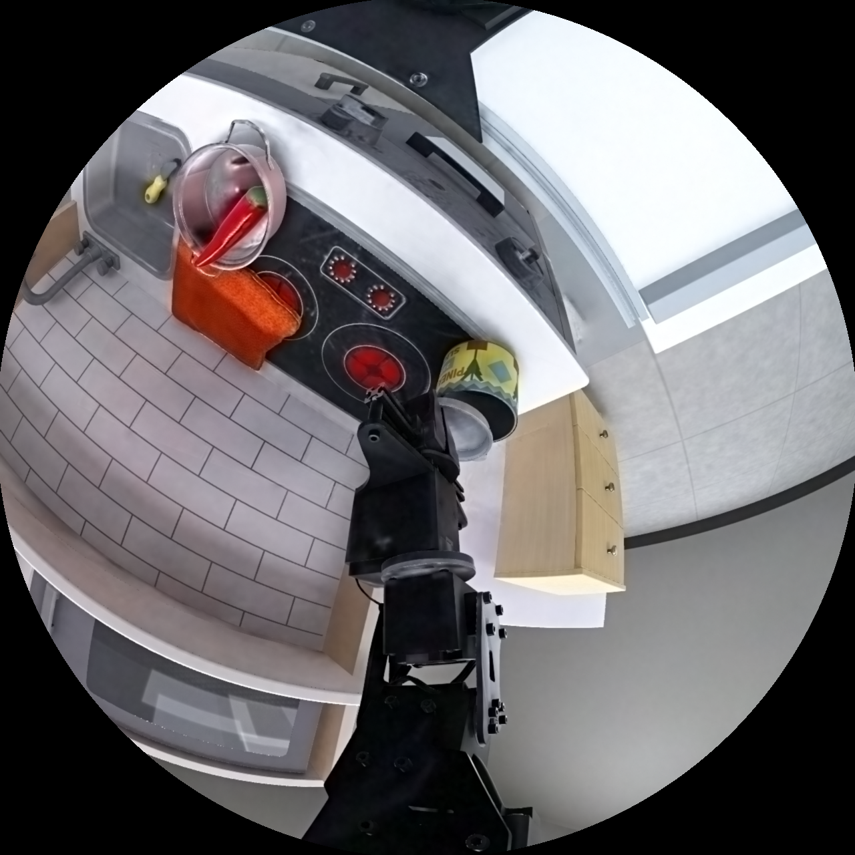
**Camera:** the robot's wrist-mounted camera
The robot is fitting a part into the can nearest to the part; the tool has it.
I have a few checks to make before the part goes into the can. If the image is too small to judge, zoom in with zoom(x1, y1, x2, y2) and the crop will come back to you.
zoom(390, 290, 610, 510)
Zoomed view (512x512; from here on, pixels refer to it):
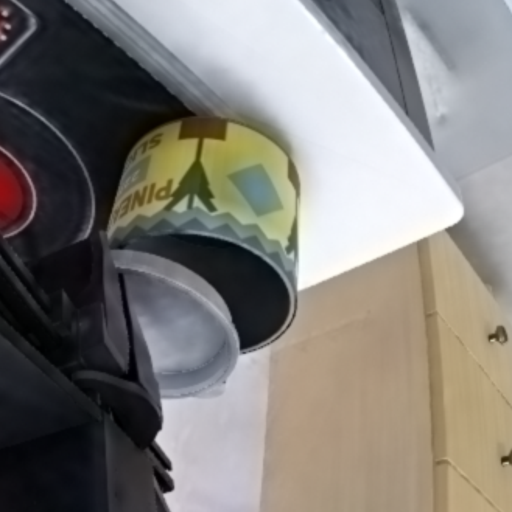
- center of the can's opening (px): [194, 300]
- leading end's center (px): [139, 315]
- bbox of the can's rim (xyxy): [100, 234, 289, 353]
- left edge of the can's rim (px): [99, 282]
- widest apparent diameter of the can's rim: 191 px
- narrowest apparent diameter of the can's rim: 117 px
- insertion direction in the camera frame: [0.22, -0.80, 0.56]
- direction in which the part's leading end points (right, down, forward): [0.27, -0.77, 0.58]
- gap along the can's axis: 6 mm
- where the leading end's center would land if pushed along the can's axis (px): [142, 300]
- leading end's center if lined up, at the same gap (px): [191, 315]
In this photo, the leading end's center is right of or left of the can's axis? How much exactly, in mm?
16 mm left
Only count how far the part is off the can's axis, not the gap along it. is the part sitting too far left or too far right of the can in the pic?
too far left
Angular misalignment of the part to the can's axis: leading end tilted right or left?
right
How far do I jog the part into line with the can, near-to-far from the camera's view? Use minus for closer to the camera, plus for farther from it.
-5 mm
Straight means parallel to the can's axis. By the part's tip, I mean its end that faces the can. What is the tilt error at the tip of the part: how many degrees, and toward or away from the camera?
2° away from the camera
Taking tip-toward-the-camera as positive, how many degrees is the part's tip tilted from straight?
-2 degrees
